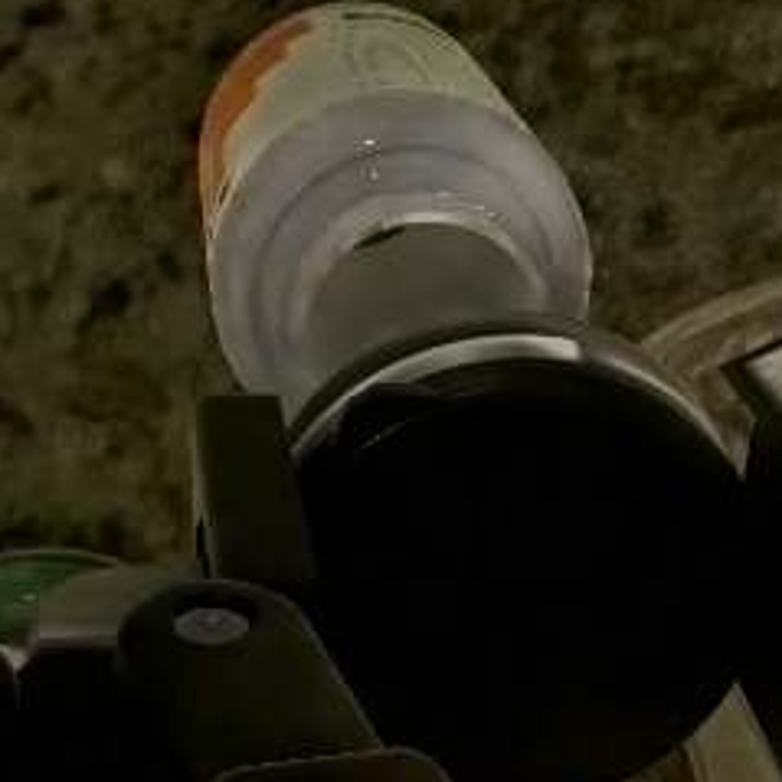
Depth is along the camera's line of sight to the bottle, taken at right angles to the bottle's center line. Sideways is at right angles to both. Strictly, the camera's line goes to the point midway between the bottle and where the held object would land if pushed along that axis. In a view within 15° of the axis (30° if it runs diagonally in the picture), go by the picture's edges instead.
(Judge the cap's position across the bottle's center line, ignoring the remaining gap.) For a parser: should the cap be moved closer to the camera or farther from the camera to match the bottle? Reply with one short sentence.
It should be moved farther from the camera.

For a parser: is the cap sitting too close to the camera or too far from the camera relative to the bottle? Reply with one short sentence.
It is too close to the camera.

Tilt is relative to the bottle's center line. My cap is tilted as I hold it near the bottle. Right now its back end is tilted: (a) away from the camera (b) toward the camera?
a

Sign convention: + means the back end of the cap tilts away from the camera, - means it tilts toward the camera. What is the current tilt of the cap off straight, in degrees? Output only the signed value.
+4

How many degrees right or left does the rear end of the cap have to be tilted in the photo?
3° right.

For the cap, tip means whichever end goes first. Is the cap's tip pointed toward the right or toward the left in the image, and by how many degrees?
Toward the right, 3°
